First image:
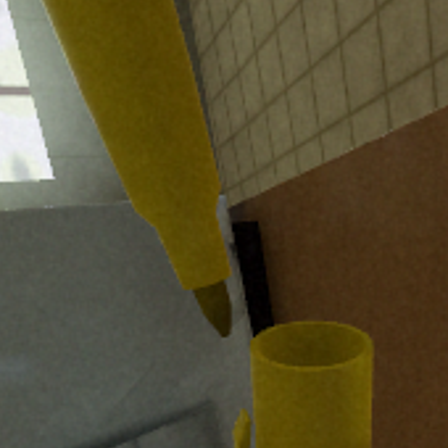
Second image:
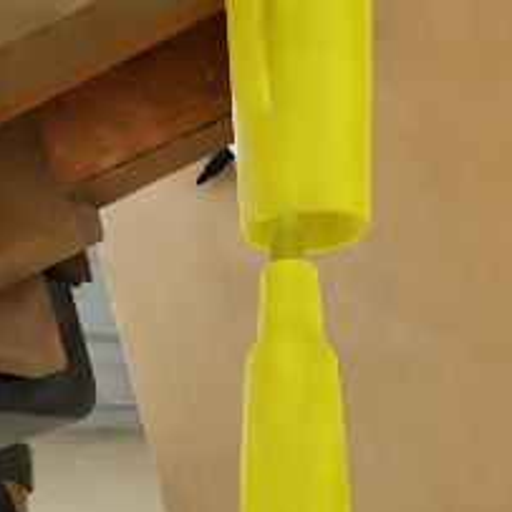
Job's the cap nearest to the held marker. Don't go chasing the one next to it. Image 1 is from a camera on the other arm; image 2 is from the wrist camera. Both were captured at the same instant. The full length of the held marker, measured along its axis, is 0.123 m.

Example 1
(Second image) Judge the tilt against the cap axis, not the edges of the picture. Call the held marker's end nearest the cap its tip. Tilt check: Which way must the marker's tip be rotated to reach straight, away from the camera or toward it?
The tip must be rotated 14° toward the camera.
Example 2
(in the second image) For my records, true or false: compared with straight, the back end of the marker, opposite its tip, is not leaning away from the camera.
True
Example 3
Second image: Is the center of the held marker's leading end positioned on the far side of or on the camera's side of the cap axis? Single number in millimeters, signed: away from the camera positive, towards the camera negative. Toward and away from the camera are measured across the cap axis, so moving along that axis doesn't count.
-9
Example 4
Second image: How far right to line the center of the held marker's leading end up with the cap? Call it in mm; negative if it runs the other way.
2
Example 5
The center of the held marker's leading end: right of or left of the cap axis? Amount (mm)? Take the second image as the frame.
2 mm left
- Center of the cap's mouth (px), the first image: [311, 343]
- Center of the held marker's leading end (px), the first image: [226, 335]
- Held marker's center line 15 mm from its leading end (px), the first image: [174, 187]
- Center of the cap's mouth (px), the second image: [304, 232]
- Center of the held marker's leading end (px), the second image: [287, 208]
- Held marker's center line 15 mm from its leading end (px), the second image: [291, 374]
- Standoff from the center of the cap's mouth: 1 mm
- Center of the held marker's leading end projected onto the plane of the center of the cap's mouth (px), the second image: [286, 199]
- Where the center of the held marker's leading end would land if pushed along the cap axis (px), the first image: [226, 341]
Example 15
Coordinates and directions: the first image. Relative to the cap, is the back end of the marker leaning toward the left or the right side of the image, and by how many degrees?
Toward the left side, 13 degrees
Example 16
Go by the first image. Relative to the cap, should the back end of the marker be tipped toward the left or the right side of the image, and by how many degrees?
Toward the right side, 13 degrees
